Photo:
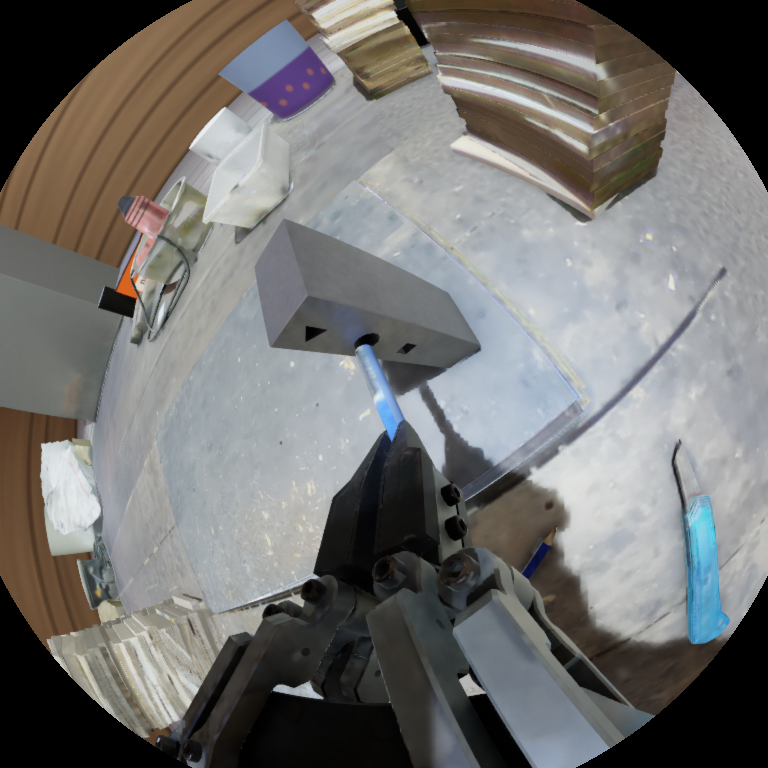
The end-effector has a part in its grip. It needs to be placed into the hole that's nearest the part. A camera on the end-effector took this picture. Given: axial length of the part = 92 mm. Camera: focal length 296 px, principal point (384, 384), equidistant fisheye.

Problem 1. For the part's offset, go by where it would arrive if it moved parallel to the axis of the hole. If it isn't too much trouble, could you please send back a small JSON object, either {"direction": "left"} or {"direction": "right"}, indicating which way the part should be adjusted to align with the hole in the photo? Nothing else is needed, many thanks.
{"direction": "right"}
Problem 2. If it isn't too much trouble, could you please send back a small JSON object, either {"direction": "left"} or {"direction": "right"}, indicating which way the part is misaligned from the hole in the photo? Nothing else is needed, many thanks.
{"direction": "left"}
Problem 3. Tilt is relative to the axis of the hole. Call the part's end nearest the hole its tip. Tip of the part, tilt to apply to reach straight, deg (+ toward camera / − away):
13.6°
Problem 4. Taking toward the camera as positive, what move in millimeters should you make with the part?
4 mm
